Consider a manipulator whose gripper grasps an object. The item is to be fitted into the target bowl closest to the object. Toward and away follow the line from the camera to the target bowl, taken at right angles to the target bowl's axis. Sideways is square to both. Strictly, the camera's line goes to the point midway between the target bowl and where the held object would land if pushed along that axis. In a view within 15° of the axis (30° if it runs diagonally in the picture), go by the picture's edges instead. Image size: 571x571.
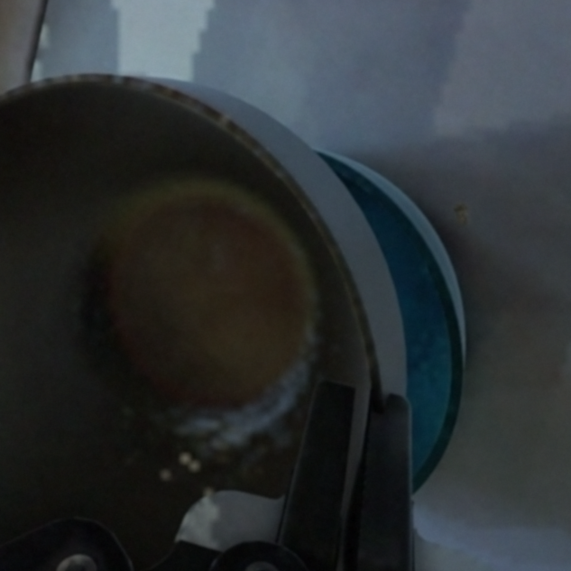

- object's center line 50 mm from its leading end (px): (108, 355)

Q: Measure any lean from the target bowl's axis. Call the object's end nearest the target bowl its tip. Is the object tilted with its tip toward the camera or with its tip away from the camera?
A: It's tilted 8° with its tip away from the camera.

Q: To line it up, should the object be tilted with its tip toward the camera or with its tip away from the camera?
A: Tilt it 8° with its tip toward the camera.
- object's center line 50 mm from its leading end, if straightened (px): (79, 358)
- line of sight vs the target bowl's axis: 33 degrees
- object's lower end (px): (207, 294)
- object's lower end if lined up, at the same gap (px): (225, 358)
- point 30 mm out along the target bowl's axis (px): (216, 365)
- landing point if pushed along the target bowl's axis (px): (250, 273)
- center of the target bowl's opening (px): (266, 329)
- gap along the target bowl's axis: 25.1 mm
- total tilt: 9 degrees
